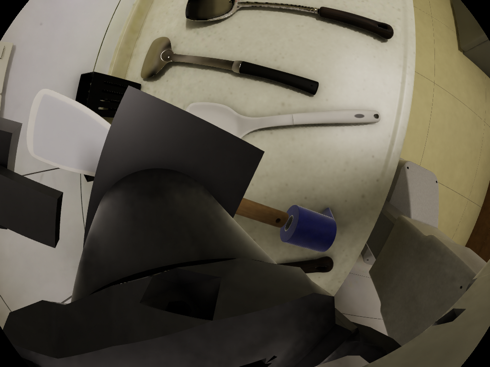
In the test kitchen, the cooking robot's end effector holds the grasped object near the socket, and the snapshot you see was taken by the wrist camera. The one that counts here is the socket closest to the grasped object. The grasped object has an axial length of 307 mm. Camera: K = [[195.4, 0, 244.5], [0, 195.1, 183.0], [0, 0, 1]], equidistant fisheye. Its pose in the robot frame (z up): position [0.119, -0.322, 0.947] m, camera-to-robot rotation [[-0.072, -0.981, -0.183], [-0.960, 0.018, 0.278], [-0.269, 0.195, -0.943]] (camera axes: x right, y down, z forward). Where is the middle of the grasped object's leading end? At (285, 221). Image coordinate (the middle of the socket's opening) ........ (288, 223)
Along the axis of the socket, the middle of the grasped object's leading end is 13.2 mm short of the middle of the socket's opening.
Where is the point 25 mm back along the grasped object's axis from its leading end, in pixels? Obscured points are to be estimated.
(269, 216)
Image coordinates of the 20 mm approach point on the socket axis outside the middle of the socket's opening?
(275, 218)
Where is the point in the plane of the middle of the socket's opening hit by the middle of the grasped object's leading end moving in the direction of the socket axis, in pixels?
(294, 224)
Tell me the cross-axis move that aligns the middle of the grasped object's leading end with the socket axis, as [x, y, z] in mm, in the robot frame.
[-5.5, 8.2, -15.8]
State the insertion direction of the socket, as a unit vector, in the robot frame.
[-0.43, -0.85, -0.30]
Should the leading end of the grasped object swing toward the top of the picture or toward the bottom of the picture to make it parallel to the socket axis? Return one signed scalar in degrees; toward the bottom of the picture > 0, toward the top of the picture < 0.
1
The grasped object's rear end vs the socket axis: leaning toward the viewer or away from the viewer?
toward
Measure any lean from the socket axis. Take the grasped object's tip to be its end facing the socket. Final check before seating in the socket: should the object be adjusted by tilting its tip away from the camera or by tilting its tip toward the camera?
It should be adjusted by tilting its tip 19° toward the camera.
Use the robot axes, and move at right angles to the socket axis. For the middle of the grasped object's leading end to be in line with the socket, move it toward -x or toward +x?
-x
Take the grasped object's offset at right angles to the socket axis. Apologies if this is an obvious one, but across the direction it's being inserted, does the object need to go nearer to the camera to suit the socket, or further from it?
further
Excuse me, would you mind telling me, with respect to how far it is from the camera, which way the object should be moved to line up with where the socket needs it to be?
Farther from the camera
